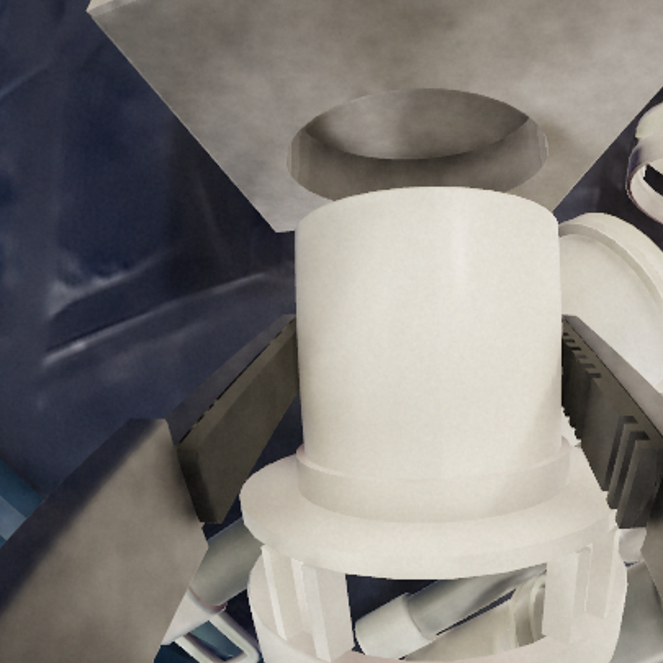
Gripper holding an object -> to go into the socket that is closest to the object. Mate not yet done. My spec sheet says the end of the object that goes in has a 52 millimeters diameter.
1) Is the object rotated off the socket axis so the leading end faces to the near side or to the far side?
Near side

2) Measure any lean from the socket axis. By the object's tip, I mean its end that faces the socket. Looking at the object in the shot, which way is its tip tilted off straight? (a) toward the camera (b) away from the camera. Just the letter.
a

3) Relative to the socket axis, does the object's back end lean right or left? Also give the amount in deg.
Left, 1 degree

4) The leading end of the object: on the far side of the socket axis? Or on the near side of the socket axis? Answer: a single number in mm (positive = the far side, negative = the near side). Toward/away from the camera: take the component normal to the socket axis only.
-5.7

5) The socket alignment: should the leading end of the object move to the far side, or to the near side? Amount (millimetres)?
Far side, 5.7 mm

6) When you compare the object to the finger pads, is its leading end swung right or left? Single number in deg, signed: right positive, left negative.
-2
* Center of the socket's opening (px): (417, 162)
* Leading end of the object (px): (426, 227)
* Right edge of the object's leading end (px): (552, 228)
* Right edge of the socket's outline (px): (545, 162)
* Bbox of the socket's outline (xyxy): [285, 88, 548, 208]
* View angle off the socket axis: 63 degrees
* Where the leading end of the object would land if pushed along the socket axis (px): (422, 150)
